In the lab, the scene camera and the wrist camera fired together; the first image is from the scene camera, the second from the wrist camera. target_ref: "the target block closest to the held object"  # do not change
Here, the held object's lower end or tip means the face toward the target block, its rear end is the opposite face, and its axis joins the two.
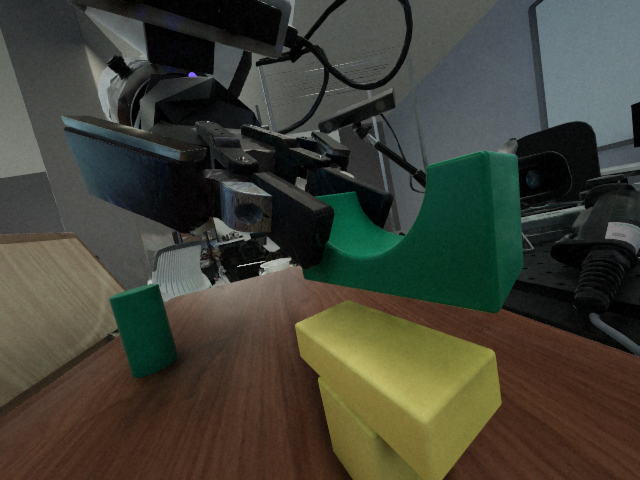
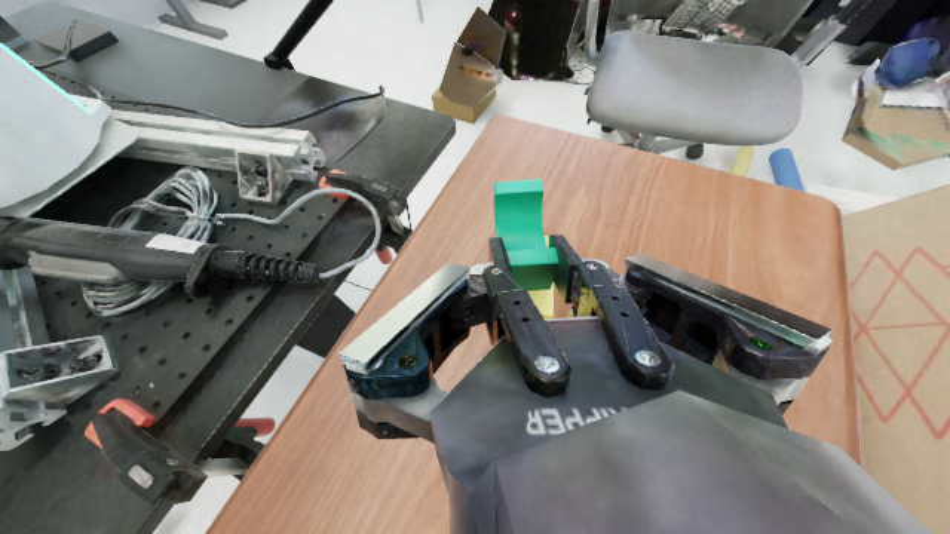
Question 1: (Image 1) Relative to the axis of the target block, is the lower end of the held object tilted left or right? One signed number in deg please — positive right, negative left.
-2
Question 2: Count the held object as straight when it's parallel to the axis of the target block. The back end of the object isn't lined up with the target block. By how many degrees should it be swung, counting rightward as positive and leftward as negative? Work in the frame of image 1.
-2°
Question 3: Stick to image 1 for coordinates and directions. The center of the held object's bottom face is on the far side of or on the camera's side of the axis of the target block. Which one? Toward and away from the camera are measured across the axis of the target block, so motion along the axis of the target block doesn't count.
far side
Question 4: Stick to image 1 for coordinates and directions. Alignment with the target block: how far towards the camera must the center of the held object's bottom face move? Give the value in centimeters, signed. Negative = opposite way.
0.3
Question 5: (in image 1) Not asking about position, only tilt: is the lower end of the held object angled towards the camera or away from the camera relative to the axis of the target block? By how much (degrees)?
2 deg away
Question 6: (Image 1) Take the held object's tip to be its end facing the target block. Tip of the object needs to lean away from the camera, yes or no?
No
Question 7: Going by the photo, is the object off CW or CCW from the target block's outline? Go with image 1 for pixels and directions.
It's off 10° CCW.
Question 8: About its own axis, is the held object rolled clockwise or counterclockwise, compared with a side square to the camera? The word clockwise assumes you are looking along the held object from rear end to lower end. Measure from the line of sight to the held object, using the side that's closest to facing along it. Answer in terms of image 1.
clockwise
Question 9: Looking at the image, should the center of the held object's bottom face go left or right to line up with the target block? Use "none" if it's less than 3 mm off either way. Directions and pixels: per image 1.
left
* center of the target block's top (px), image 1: (368, 333)
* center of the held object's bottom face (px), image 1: (393, 275)
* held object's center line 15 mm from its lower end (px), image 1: (387, 229)
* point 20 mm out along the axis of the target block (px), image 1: (357, 274)
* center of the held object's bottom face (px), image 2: (519, 249)
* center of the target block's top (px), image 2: (532, 271)
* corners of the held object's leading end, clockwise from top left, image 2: (493, 214), (535, 211), (550, 290), (500, 293)
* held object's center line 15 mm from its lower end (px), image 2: (521, 235)
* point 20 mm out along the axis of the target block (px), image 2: (536, 256)
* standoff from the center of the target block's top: 1.7 cm
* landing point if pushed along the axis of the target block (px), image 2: (517, 262)
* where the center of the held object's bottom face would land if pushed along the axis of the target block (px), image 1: (402, 325)
